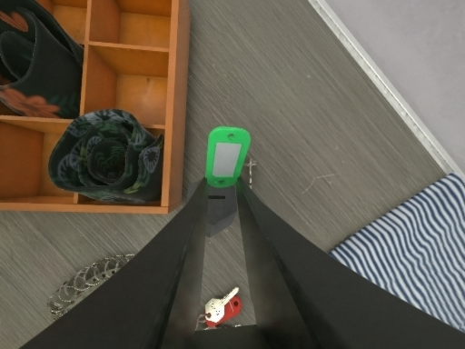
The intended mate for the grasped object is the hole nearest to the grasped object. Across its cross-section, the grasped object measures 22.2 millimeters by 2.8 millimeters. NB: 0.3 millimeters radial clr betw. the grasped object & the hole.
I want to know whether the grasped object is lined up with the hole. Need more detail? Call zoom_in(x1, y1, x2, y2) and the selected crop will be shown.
zoom_in(160, 80, 300, 220)
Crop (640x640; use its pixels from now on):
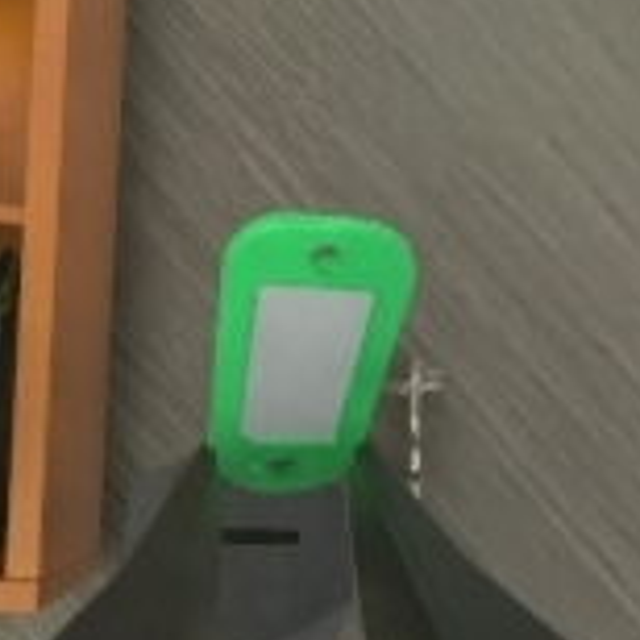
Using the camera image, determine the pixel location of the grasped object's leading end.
(276, 486)
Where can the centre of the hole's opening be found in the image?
(239, 536)
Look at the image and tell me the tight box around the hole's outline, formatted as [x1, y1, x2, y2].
[178, 527, 298, 544]
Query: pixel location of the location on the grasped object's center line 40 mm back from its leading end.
(316, 290)
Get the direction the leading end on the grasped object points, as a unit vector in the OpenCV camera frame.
[-0.17, 0.63, 0.76]
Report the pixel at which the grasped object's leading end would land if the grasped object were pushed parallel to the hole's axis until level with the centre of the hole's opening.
(262, 564)
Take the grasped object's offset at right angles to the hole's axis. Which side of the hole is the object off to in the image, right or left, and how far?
Right, 5.1 mm
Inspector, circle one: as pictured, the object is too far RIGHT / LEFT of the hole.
Right
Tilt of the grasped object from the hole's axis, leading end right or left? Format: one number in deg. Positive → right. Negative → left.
-1
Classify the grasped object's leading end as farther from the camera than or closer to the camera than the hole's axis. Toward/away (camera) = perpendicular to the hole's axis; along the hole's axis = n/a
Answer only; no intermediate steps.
Closer
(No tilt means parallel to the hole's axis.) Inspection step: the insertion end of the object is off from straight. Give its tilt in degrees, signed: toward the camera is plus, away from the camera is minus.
2°
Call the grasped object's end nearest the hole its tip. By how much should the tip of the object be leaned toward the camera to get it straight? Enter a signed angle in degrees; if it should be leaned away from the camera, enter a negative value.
-2°
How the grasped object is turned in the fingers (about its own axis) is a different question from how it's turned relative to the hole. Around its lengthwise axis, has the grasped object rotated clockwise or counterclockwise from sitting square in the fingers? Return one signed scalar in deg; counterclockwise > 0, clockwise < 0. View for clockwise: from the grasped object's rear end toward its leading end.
2
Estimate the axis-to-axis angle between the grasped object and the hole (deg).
2°
